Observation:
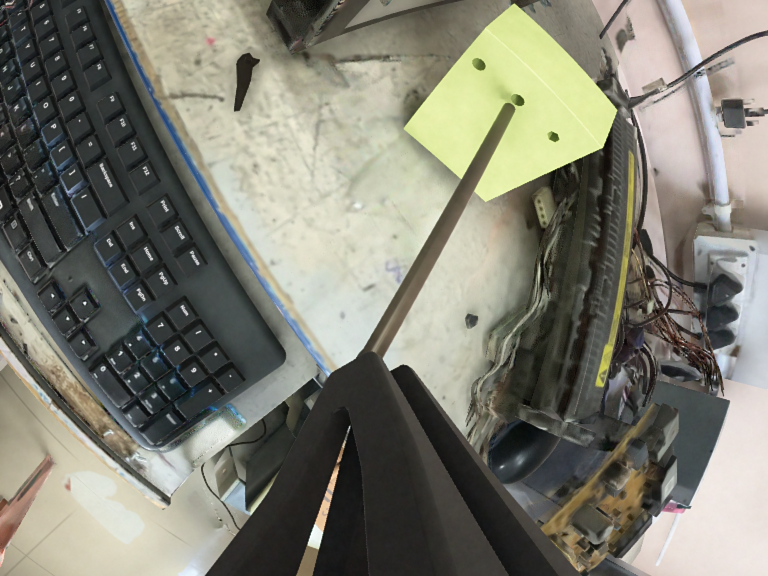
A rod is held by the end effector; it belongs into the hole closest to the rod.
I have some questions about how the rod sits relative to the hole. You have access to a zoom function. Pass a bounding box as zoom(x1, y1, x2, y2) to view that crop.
zoom(450, 90, 550, 190)
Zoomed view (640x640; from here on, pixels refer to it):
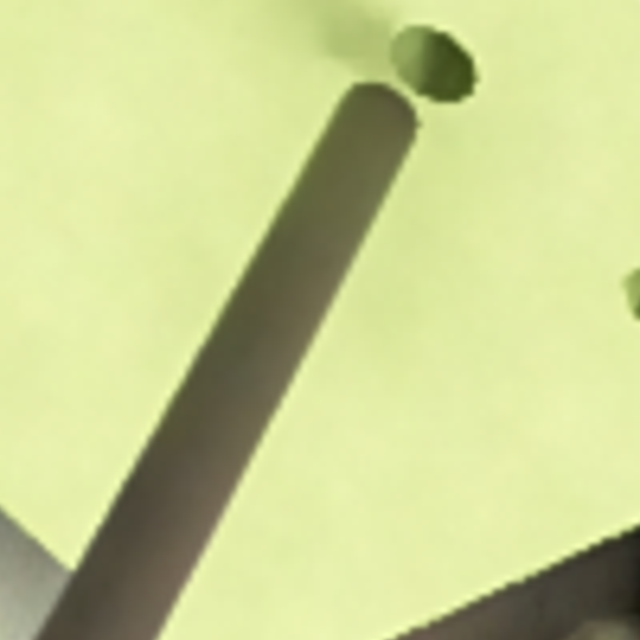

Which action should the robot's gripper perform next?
Swing the rod's back end 5° left and 8° away from the camera, pivoting on its leading end. Shift the rod 1 mm right and 2 mm toward the camera. Then slide it straight in.
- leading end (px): (378, 117)
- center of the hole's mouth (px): (433, 65)
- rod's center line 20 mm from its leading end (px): (289, 285)
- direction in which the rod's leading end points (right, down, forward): [0.48, -0.80, 0.35]
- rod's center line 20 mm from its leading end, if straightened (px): (245, 295)
